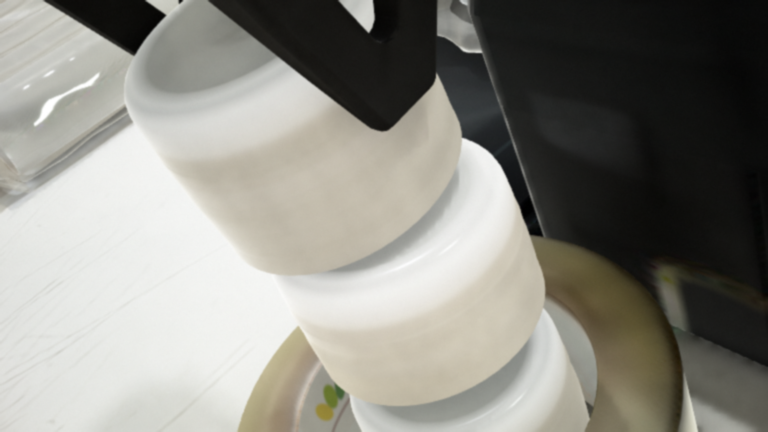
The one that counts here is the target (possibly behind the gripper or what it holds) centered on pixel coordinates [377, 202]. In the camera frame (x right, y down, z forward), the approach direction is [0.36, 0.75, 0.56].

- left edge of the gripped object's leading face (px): (227, 236)
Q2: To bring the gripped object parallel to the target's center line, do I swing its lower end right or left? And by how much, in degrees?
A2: left, 4°
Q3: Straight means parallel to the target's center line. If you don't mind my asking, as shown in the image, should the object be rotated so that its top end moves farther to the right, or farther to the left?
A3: Its top end should move 4° farther to the right.
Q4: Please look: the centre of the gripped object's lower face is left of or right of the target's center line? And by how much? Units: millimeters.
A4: left, 4.4 mm
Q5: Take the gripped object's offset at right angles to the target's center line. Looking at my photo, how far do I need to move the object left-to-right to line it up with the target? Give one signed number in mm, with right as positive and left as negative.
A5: +4.4 mm
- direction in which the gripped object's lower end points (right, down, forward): [0.39, 0.66, 0.64]
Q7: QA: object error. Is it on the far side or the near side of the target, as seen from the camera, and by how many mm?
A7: Far side, 6.9 mm
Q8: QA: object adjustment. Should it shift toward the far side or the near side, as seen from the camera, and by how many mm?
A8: Near side, 6.9 mm
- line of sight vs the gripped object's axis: 54°
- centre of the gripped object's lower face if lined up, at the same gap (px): (366, 179)
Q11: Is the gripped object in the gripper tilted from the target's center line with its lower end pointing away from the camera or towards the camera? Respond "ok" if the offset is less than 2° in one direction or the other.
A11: away
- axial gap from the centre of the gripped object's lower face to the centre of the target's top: 6.2 mm
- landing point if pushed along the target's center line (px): (351, 196)
